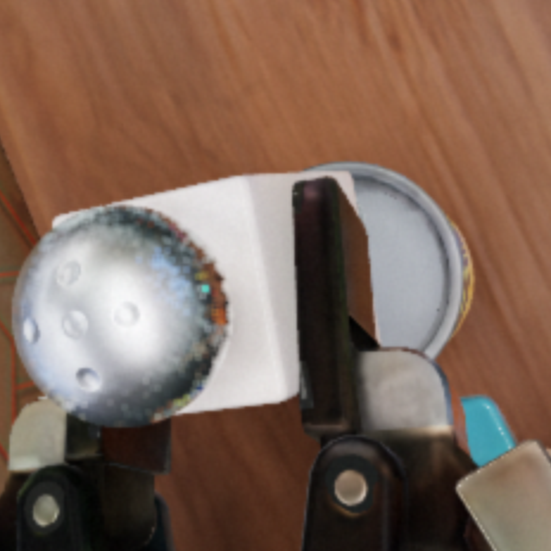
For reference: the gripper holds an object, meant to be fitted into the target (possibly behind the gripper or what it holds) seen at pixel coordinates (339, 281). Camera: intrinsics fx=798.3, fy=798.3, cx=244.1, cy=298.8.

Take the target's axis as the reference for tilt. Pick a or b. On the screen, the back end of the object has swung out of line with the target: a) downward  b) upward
a
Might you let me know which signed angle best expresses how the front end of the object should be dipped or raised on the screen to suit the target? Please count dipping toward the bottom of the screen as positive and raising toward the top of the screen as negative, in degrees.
+3°
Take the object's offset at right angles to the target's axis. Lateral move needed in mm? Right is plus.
-3.7 mm
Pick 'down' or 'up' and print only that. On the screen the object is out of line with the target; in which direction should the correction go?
down
